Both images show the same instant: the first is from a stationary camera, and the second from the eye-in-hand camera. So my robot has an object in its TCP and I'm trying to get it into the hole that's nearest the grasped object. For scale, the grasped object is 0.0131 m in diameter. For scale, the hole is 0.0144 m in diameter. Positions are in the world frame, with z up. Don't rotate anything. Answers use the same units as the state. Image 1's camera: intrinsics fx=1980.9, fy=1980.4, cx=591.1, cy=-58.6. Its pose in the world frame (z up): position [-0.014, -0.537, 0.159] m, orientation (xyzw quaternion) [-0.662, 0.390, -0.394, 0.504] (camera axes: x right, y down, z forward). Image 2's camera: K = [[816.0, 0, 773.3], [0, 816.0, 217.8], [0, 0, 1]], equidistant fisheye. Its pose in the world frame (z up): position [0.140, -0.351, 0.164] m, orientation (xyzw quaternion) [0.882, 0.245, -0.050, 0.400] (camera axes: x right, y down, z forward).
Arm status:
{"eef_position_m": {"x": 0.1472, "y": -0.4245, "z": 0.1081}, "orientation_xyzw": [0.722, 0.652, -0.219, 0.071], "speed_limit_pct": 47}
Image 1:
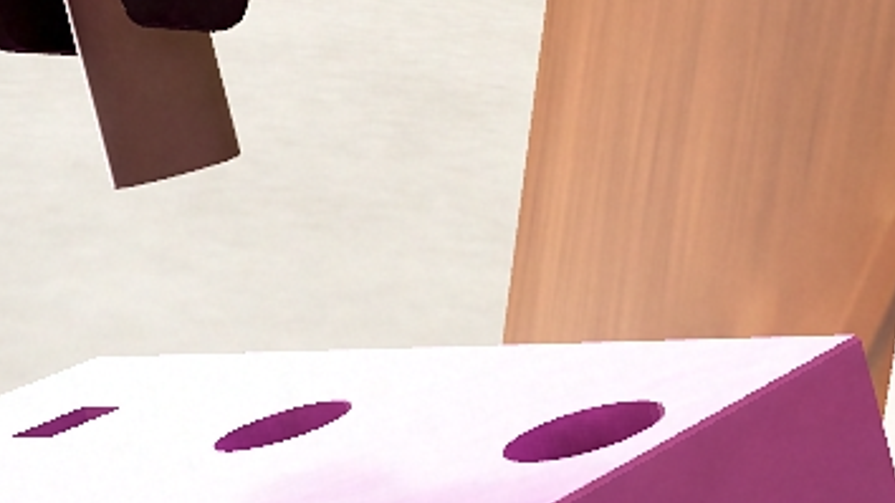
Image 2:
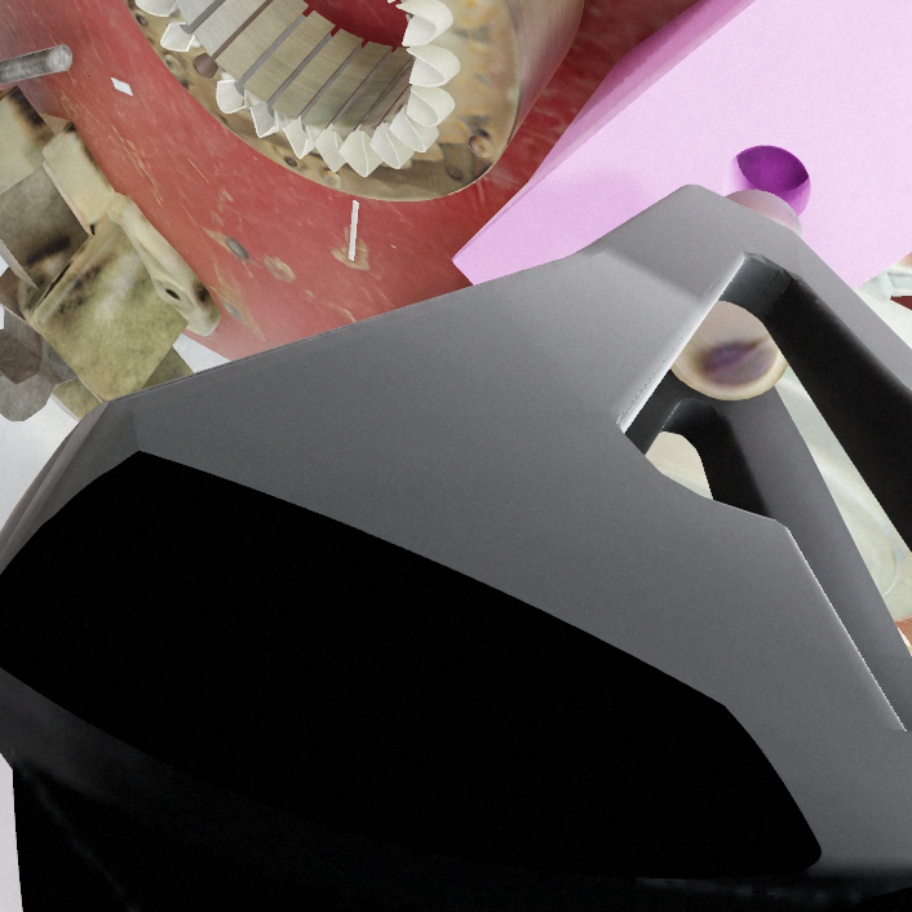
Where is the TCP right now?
{"x": 0.1472, "y": -0.4245, "z": 0.1081}

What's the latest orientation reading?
[0.722, 0.652, -0.219, 0.071]

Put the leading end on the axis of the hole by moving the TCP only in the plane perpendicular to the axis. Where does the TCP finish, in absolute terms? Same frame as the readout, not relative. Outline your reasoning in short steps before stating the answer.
Now at {"x": 0.1472, "y": -0.4245, "z": 0.1081}
Move by {"x": 0.0008, "y": -0.0036, "z": 0.0016}
x: 0.1472 + 0.0008 = 0.1480
y: -0.4245 - 0.0036 = -0.4281
z: 0.1081 + 0.0016 = 0.1097
Final answer: {"x": 0.1480, "y": -0.4281, "z": 0.1097}
